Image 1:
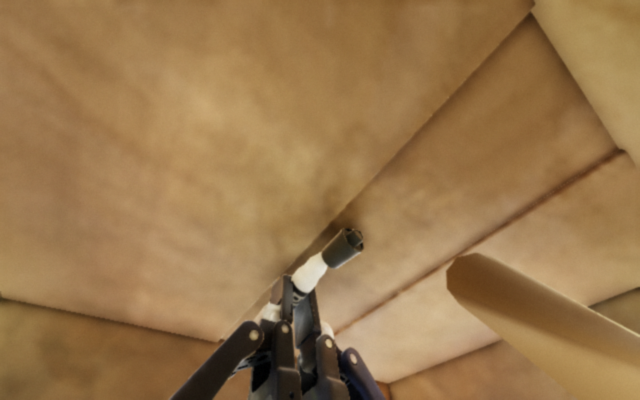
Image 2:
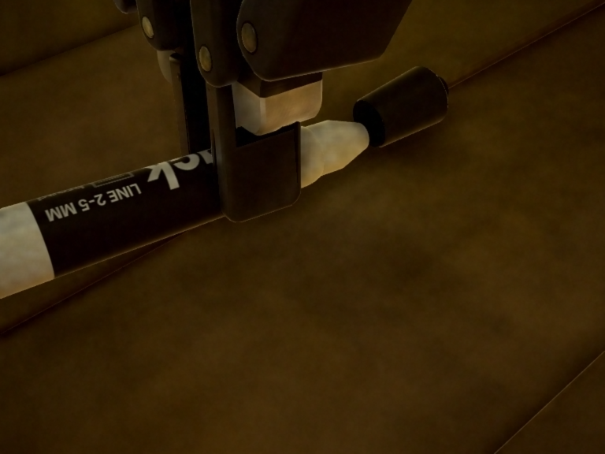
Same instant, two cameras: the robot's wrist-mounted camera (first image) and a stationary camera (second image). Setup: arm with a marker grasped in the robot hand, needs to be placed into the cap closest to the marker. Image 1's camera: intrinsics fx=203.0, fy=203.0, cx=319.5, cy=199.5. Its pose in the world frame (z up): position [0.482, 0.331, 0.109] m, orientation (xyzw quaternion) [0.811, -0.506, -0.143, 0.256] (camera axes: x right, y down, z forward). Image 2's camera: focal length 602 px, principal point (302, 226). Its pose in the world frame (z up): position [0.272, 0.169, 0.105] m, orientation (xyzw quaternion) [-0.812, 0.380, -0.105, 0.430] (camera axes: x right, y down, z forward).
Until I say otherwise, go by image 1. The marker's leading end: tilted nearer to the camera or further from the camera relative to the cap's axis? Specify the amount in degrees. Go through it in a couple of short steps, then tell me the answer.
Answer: Leading end at (325, 255)
30 mm back along its center line: (301, 283)
If it were straight, that would be at (300, 277)
The difference has a component of 3.5 px nearer to the camera
At about 0.98 px/mm, that's 3.5 / 0.98 = 3.6 mm
Its back end leans asin(3.6 / 30) = 7° that way, so its leading end points further from the camera
Final answer: further, 7°

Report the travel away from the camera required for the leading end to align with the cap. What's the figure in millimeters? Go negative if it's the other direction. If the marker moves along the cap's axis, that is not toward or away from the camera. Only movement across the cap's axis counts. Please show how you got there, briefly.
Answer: Image 1: leading end at (325, 255), cap at (330, 258)
Image 2: leading end at (360, 136), cap at (369, 123)
Let g be the gap along the axis, d the offset away from image 1's camera, and s the offset downward in image 1
s ≈ -3.3 mm
In image 1 it looks 1.2 mm out along the axis: 0.82 g - 0.57 d - 0.01 s = 1.2
In image 2 it looks 2.0 mm across the axis (down is positive): 1.0 d - 0.07 s = 2.0
Solving: g = 2.7 mm, d = 1.8 mm
Final answer: -1.8

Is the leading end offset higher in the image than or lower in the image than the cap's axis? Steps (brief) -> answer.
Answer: Leading end at (325, 255), cap at (330, 258)
Gap along the axis ≈ 2.7 mm
Pushed straight in, it lands at (328, 253)
Its miss has a component of 5.0 px toward the top of the picture
Scale that way ≈ 1.51 px/mm
Offset = 5.0 / 1.51 = 3.3 mm
Final answer: higher
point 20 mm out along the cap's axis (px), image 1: (312, 273)
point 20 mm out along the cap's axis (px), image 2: (314, 151)
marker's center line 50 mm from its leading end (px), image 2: (208, 185)
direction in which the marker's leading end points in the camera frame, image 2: [0.82, -0.32, 0.47]
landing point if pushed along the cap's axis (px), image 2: (367, 132)
